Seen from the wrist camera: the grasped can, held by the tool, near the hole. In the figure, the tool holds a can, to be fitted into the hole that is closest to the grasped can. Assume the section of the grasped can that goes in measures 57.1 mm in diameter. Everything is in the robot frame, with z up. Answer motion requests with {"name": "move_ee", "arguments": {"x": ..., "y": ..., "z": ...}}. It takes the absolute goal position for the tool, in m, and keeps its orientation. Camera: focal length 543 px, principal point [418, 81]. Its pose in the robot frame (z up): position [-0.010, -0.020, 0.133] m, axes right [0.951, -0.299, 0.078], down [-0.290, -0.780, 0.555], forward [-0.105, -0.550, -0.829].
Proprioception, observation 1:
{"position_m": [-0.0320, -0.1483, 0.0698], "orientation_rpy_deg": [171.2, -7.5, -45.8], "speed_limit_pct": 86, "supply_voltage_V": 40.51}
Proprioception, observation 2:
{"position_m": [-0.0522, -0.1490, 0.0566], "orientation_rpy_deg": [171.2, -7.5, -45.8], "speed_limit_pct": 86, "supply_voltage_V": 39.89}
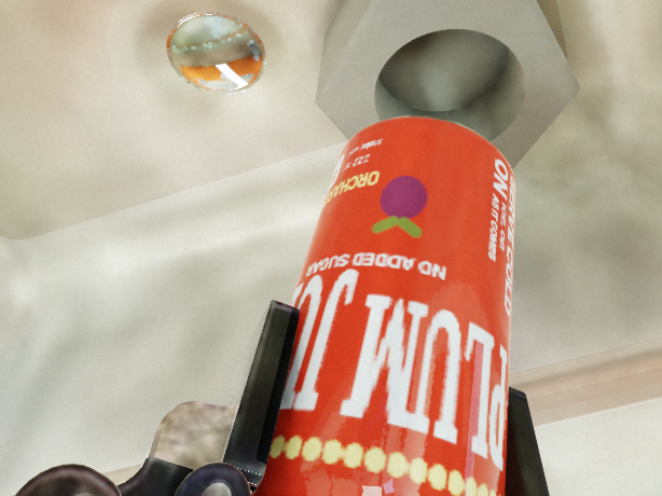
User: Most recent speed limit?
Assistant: 86%
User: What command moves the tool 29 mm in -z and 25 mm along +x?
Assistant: {"name": "move_ee", "arguments": {"x": -0.0272, "y": -0.1490, "z": 0.0276}}
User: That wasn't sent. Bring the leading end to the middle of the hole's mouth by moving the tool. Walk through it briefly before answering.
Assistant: Now at [-0.0522, -0.1490, 0.0566]
Move by [0.0117, -0.0016, -0.0351]
x: -0.0522 + 0.0117 = -0.0405
y: -0.1490 - 0.0016 = -0.1506
z: 0.0566 - 0.0351 = 0.0215
Final answer: {"name": "move_ee", "arguments": {"x": -0.0405, "y": -0.1506, "z": 0.0215}}
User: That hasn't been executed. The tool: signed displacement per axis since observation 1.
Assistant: [-0.0202, -0.0007, -0.0132]
